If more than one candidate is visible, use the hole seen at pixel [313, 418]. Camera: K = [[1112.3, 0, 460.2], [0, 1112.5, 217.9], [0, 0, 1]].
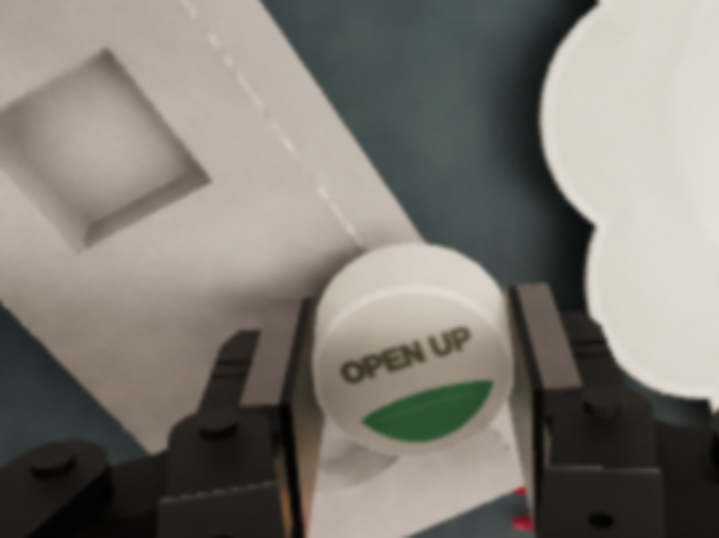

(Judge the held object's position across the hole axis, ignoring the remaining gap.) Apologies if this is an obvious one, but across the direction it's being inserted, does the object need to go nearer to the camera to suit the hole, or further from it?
further

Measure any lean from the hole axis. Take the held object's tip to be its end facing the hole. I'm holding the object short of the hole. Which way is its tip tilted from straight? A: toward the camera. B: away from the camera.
B

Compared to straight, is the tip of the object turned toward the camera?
No

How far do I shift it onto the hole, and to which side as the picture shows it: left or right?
16.6 mm to the left

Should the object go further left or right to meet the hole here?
left

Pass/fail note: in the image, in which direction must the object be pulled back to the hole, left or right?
Left
